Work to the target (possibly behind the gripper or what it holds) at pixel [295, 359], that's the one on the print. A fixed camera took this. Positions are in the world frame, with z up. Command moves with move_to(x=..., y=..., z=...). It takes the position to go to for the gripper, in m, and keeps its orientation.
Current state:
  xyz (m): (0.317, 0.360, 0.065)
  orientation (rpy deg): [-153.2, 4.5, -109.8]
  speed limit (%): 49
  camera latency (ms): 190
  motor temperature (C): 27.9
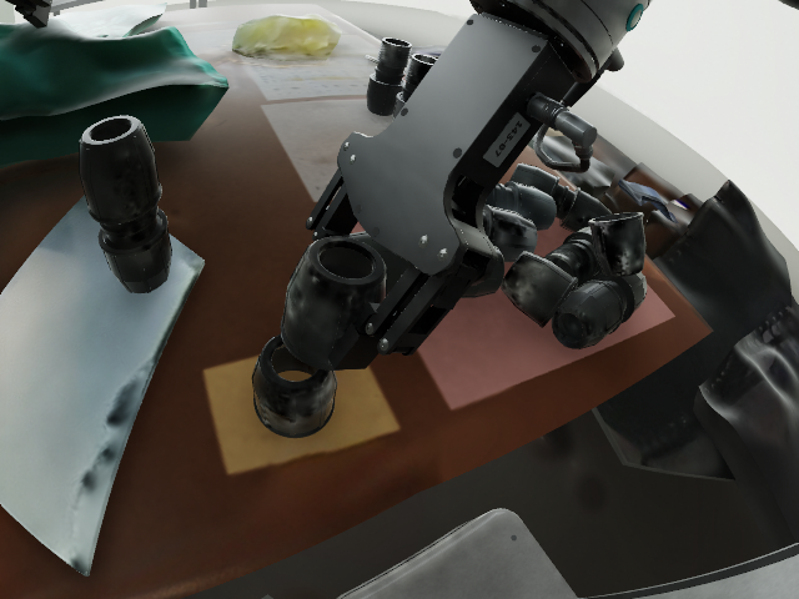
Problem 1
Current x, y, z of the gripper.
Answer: (0.317, 0.360, 0.065)

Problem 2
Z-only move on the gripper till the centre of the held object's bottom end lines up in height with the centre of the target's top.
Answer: move_to(x=0.317, y=0.360, z=0.059)
